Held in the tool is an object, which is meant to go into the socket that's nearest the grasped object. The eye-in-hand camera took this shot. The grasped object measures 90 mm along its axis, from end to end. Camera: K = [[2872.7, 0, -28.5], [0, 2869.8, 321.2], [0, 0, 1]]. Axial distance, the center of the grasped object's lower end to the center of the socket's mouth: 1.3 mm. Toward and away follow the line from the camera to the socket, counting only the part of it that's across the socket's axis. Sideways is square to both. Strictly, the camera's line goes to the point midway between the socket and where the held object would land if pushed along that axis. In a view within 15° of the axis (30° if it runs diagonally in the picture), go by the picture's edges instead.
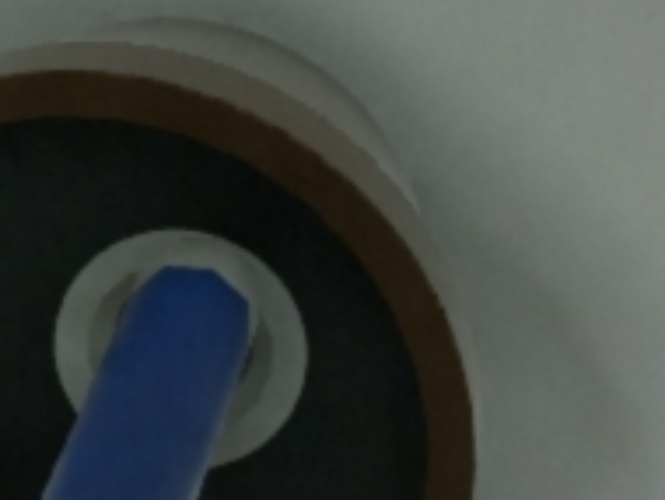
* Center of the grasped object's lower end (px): (205, 281)
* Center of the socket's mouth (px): (179, 351)
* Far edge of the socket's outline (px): (146, 425)
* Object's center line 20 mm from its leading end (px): (159, 398)
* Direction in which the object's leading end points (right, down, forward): [0.25, -0.48, 0.84]
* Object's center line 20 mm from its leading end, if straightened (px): (171, 358)
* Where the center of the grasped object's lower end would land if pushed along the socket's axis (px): (207, 276)

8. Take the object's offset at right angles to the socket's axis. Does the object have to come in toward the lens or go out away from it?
out

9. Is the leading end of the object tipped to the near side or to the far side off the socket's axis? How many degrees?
11° to the near side

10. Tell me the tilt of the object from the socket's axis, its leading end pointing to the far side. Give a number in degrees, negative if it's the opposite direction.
-11
